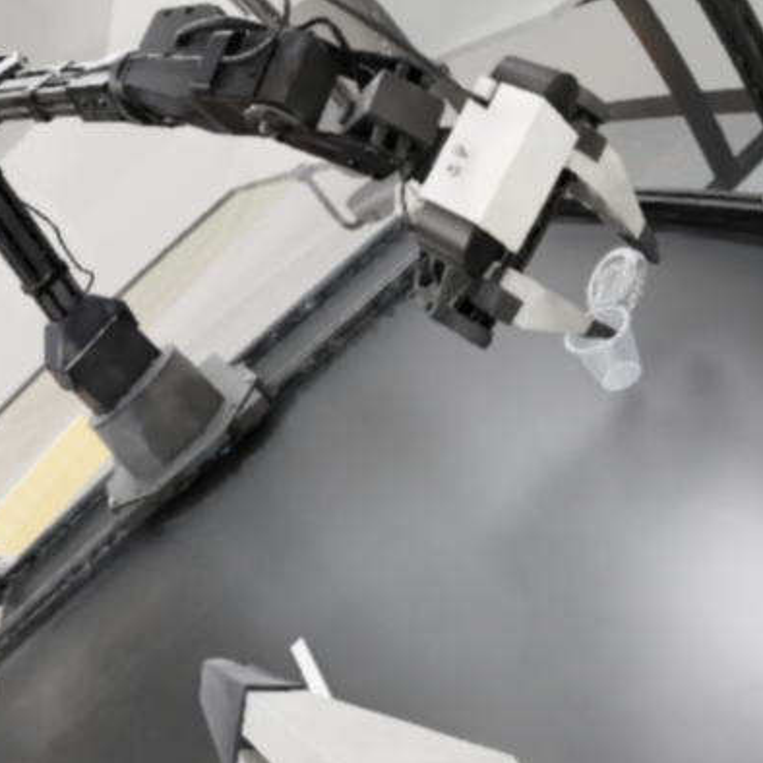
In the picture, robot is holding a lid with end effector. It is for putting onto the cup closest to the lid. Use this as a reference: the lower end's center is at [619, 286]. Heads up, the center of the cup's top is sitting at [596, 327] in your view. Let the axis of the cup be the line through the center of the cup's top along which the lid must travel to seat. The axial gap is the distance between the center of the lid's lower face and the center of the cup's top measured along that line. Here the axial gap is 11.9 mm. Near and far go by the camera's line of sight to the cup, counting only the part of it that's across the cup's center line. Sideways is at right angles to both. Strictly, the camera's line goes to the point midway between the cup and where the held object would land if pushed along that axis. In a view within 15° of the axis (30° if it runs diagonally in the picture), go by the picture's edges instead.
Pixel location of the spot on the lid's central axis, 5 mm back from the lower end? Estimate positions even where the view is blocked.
[613, 281]

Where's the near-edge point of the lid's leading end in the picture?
[633, 306]

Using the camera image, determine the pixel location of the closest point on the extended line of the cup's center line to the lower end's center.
[587, 310]

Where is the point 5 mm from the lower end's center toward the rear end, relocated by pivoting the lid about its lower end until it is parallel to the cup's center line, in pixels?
[615, 278]

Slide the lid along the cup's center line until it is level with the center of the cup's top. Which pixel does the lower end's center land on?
[628, 303]

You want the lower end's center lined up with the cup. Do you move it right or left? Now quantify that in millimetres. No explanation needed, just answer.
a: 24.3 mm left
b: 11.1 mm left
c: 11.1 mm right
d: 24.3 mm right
a

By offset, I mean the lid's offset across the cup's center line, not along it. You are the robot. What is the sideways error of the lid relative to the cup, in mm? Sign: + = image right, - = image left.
+24.3 mm
